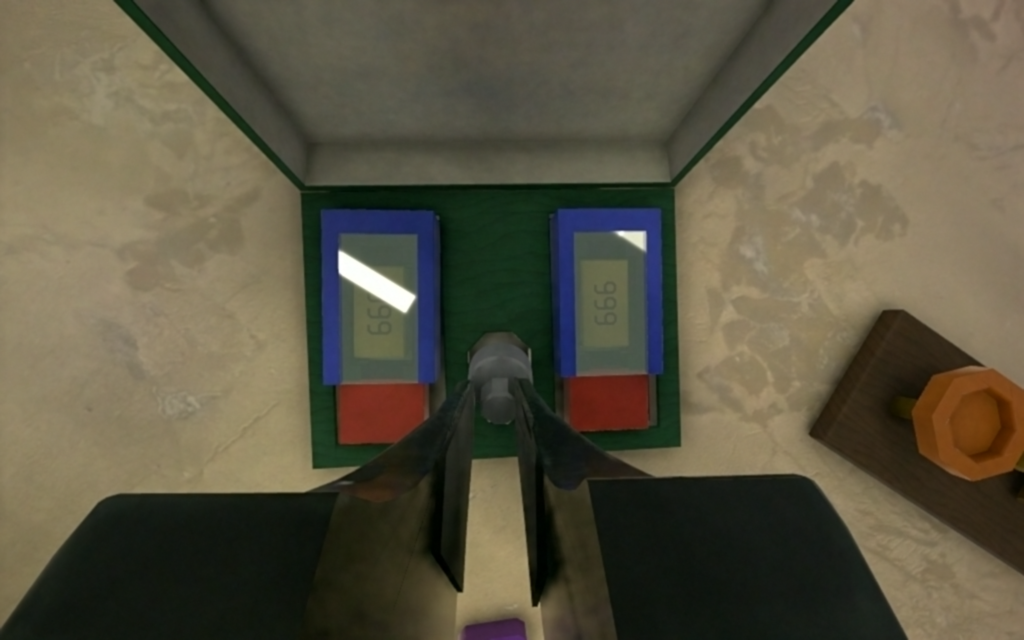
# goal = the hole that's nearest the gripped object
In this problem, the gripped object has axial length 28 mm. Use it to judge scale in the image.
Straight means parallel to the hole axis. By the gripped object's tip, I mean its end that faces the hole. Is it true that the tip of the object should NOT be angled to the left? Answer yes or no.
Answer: no
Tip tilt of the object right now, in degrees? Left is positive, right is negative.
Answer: -3°
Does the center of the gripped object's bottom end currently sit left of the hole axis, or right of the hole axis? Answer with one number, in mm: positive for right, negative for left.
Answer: -0.3
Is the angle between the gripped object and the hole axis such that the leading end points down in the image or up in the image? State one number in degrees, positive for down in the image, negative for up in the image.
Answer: -24
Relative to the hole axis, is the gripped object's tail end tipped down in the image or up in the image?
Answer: down
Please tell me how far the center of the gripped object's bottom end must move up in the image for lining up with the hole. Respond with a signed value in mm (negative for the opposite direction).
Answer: 0.2
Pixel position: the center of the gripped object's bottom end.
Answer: (500, 368)
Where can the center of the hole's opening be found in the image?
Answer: (499, 363)
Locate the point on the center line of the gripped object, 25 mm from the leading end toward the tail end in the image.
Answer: (499, 405)
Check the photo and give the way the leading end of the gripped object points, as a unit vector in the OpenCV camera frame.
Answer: [-0.02, -0.42, 0.91]
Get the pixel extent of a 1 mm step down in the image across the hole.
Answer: 2.2
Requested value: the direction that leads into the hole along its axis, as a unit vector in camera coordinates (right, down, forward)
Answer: [-0.07, -0.02, 1.00]
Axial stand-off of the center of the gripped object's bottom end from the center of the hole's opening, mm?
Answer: Unclear when looking along the axis: about 0 to 18 mm. A look from the side would settle it.
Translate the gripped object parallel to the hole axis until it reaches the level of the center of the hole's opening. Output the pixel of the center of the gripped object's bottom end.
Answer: (499, 364)
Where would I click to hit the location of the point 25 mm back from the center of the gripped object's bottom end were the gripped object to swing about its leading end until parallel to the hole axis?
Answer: (503, 378)
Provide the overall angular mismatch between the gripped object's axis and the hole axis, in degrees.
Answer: 24°
